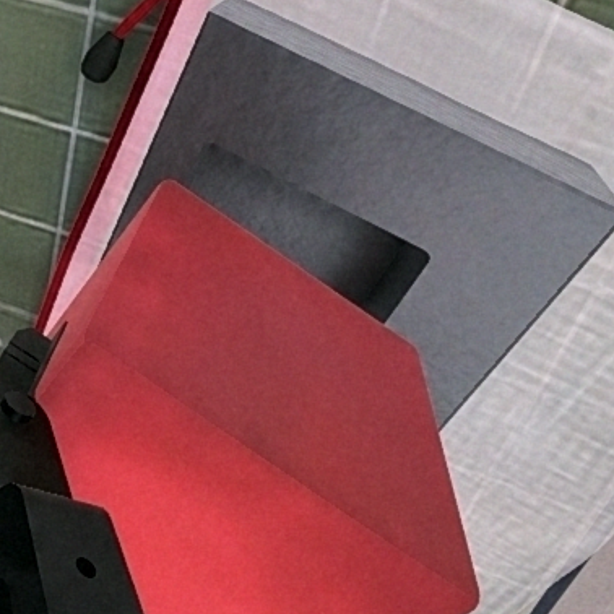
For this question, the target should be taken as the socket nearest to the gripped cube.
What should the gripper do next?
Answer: Swing the gripped cube's rear end 5° to the left, pivoting on its leading end. Twist it 11° anticlockwise, as seen from its rear end. Move the gripped cube 8.4 mm to the right and 12.4 mm further from the camera. Then guide it straight in.
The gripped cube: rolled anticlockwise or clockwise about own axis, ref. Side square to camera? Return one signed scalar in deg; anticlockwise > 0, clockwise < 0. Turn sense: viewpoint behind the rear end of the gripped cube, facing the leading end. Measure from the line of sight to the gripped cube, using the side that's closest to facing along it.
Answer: -25
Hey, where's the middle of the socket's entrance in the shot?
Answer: [263, 287]
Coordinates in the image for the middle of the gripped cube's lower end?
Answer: [208, 355]
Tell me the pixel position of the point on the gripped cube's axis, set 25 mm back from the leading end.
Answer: [194, 423]
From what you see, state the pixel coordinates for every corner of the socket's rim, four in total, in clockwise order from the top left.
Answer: [205, 139], [434, 254], [315, 418], [121, 314]
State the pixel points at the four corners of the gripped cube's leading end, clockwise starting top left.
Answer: [166, 172], [419, 346], [243, 505], [27, 363]
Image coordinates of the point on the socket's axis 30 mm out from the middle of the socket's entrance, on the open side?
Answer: [248, 337]
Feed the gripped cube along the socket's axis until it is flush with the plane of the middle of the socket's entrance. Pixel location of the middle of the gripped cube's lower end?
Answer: [249, 248]
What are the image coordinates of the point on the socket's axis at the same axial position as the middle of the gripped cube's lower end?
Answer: [227, 404]
